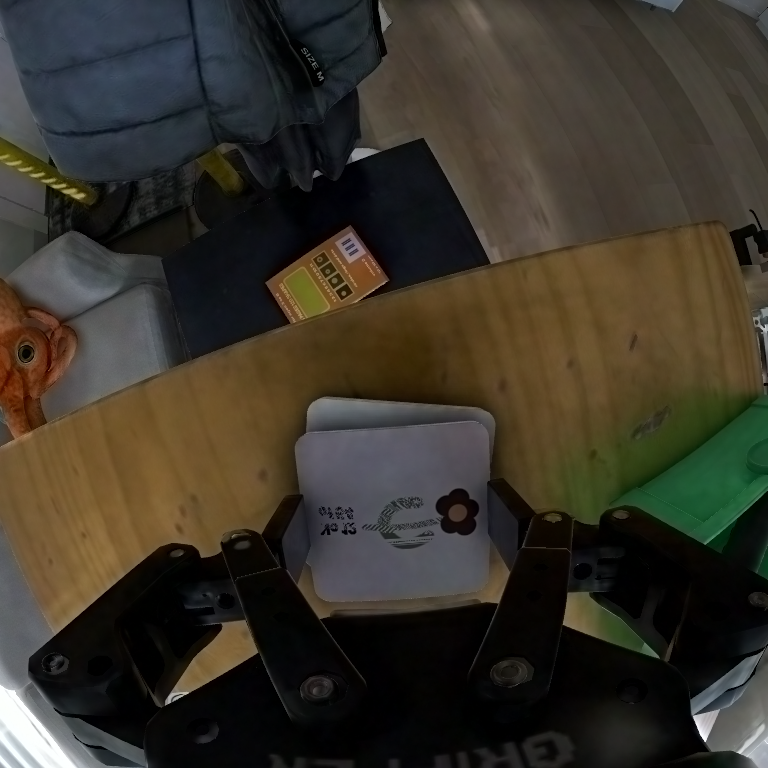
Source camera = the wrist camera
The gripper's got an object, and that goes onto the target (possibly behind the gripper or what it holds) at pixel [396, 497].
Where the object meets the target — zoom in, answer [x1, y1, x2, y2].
[200, 310, 570, 680]
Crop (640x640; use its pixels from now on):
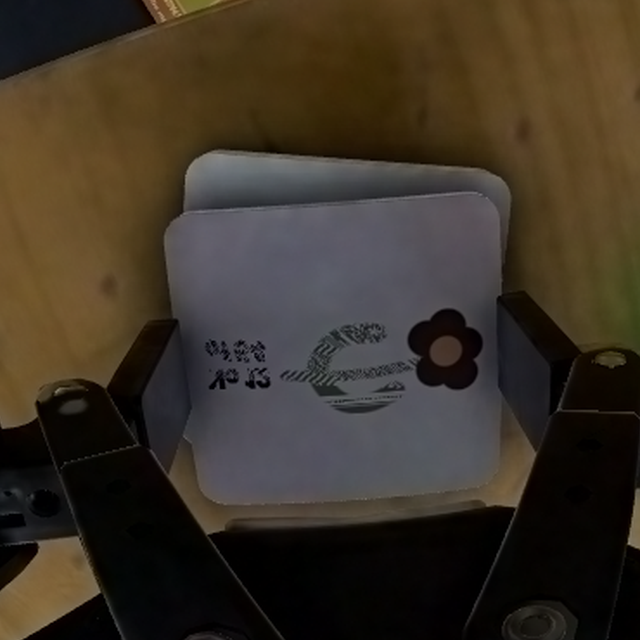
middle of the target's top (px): (339, 323)
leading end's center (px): (340, 359)
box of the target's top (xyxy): [175, 147, 518, 467]
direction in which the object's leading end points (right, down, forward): [0.01, -0.05, 1.00]
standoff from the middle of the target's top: 2 mm
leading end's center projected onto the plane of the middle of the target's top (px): (340, 355)
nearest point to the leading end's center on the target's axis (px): (339, 327)

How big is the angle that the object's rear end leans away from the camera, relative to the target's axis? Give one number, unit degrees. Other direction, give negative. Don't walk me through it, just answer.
0

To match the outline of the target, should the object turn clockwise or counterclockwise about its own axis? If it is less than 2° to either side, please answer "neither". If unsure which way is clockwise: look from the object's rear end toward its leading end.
clockwise

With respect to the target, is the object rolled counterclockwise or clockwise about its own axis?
counterclockwise

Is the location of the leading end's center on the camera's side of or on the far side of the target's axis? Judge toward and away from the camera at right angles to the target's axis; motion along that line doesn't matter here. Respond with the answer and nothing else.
far side

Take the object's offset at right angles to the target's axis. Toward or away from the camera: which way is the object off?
Away from the camera
